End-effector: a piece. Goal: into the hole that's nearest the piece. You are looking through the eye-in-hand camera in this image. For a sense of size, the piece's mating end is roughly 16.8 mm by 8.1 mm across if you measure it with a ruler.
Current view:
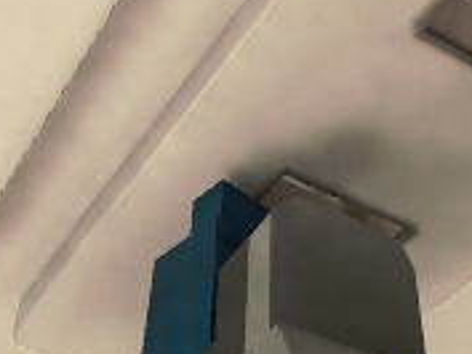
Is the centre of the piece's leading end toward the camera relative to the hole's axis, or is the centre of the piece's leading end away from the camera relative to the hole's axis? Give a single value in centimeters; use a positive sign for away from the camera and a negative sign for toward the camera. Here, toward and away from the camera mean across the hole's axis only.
-0.48
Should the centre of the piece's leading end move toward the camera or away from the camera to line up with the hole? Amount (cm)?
away, 0.48 cm
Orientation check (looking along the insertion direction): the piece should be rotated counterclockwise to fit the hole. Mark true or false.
True
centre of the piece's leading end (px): (250, 224)
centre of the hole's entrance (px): (323, 227)
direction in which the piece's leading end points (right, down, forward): [0.09, -0.74, 0.67]
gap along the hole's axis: 0.36 cm
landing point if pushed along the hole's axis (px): (251, 203)
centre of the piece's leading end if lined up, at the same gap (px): (324, 247)
